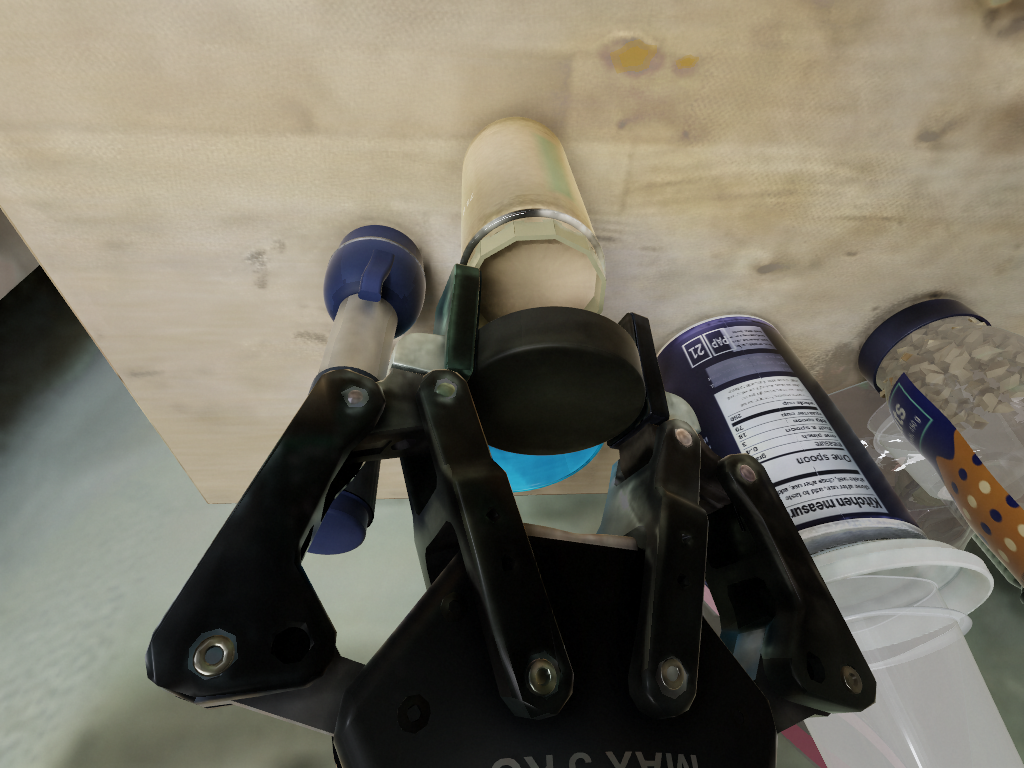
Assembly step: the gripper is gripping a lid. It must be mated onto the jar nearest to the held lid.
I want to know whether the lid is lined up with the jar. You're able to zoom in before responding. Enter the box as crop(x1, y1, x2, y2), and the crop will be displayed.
crop(310, 210, 690, 590)
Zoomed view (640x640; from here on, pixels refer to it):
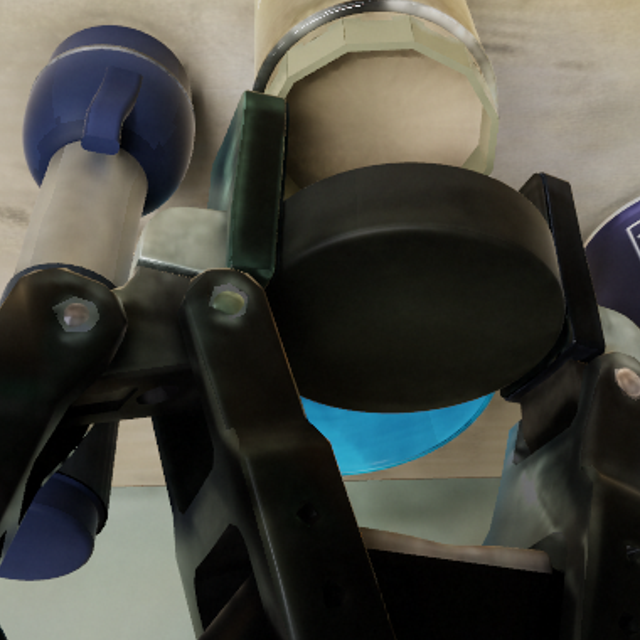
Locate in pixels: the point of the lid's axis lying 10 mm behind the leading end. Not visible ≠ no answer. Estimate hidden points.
(402, 319)
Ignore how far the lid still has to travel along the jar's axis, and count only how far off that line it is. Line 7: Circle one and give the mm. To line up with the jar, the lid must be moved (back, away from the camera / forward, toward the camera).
Forward, toward the camera, 5.1 mm
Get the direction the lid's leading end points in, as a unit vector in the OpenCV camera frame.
[-0.01, -0.79, 0.62]
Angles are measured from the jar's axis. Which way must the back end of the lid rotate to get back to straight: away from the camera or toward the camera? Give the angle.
Toward the camera, 8°
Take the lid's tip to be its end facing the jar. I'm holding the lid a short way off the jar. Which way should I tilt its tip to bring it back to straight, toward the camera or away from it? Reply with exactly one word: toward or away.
away
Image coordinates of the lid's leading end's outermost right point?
(554, 255)
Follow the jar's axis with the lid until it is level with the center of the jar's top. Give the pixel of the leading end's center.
(385, 171)
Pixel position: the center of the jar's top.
(379, 150)
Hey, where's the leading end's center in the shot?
(398, 270)
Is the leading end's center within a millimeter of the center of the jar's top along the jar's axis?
no
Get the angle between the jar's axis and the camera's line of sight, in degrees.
35
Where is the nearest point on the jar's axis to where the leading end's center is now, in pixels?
(392, 248)
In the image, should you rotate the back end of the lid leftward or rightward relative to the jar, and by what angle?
Rightward, 3°
